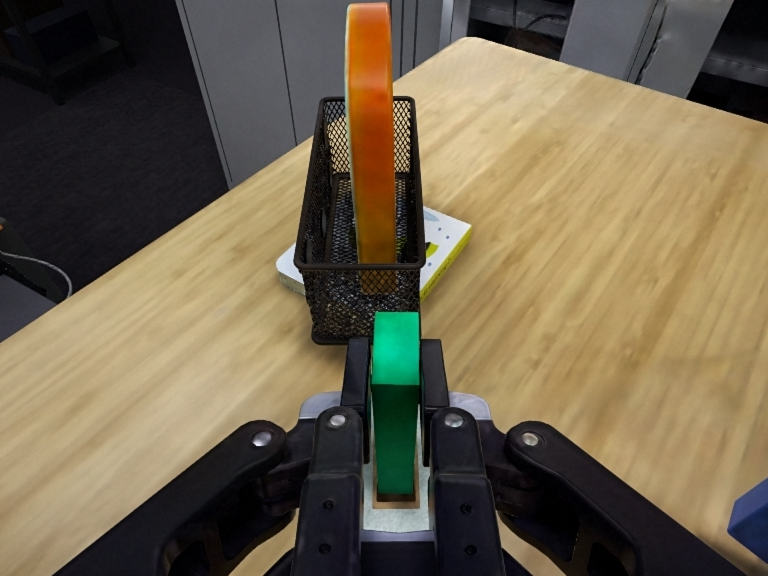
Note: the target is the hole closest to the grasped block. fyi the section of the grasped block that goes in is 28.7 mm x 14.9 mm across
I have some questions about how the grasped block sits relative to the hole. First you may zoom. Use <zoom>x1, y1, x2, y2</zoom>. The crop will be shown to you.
<zoom>300, 300, 510, 510</zoom>
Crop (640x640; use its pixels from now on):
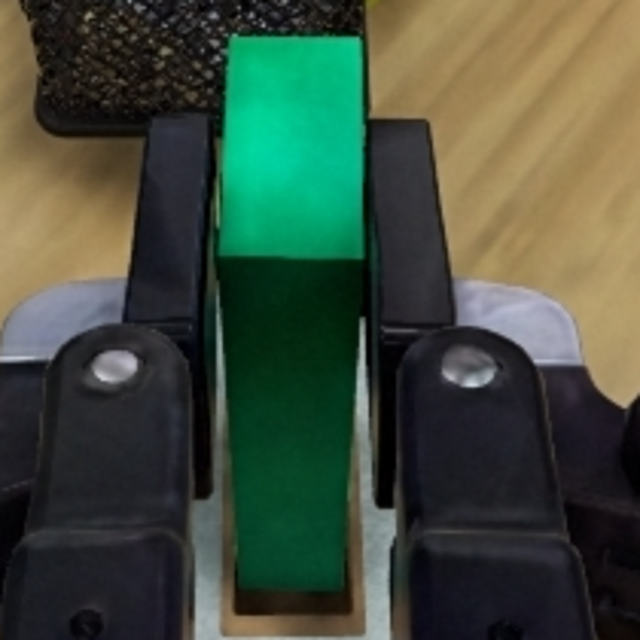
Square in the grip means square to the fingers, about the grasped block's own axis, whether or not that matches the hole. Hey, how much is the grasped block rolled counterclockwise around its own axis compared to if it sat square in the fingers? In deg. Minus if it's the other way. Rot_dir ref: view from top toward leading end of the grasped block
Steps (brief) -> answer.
Across its leading end, its midline runs from (242, 492) to (342, 494)
Square in the fingers, that would run from (242, 493) to (342, 493)
So it's rolled about 1° clockwise
So: -1
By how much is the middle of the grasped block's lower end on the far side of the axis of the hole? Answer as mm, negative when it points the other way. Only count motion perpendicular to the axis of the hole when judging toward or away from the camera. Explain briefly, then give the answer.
Leading end at (292, 493), hole at (291, 507)
Gap along the axis ≈ 0.9 mm
Pushed straight in, it lands at (292, 495)
Its miss has a component of 11.3 px away from the camera
Scale that way ≈ 6.64 px/mm
Offset = 11.3 / 6.64 = 1.7 mm
So: 1.7
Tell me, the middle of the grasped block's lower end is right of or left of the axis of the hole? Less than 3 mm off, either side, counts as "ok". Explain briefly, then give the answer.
Leading end at (292, 493), hole at (291, 507)
Gap along the axis ≈ 0.9 mm
Pushed straight in, it lands at (292, 495)
Its miss has a component of 0.6 px right
Scale that way ≈ 6.77 px/mm
Offset = 0.6 / 6.77 = 0.1 mm
So: ok
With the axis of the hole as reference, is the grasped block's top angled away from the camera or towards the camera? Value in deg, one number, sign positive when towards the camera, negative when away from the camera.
-1
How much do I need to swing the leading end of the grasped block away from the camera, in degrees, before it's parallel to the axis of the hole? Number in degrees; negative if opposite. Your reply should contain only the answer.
1
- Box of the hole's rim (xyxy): [232, 407, 353, 615]
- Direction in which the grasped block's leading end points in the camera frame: [0.01, 0.67, 0.74]
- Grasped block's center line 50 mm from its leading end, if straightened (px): (294, 332)
